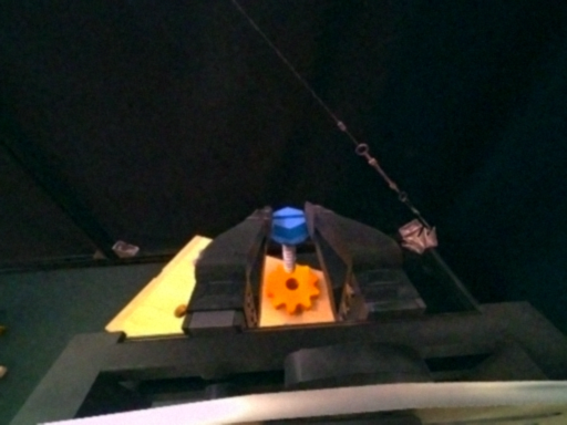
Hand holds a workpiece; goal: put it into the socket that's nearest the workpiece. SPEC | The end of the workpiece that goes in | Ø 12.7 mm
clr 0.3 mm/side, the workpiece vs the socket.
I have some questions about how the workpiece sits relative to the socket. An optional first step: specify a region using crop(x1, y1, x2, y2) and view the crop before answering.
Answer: crop(250, 210, 370, 330)
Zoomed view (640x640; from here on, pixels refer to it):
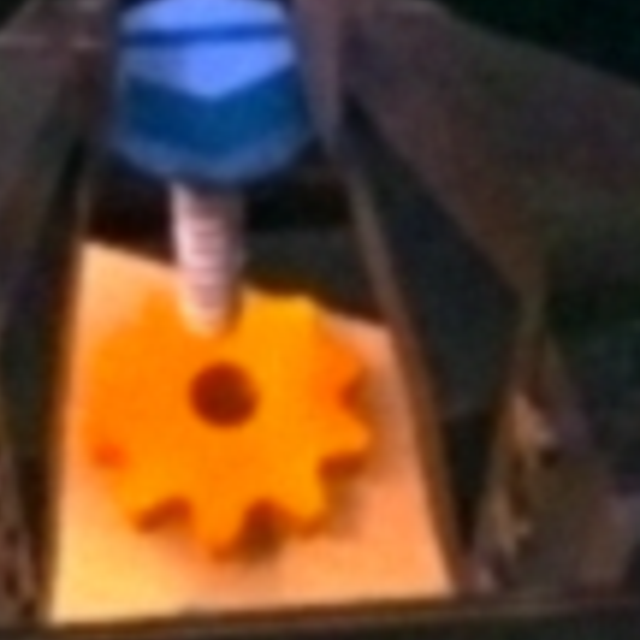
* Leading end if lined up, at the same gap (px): (222, 313)

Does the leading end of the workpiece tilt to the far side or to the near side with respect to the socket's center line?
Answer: Near side
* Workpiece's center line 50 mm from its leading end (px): (207, 85)
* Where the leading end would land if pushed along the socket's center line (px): (215, 394)
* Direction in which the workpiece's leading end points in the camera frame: [0.03, 0.82, 0.57]
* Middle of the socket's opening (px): (225, 393)
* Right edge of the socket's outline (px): (262, 392)
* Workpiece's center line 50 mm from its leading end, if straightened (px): (202, 104)
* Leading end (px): (211, 314)
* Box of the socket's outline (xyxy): [189, 362, 261, 427]
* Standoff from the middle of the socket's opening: 25.1 mm
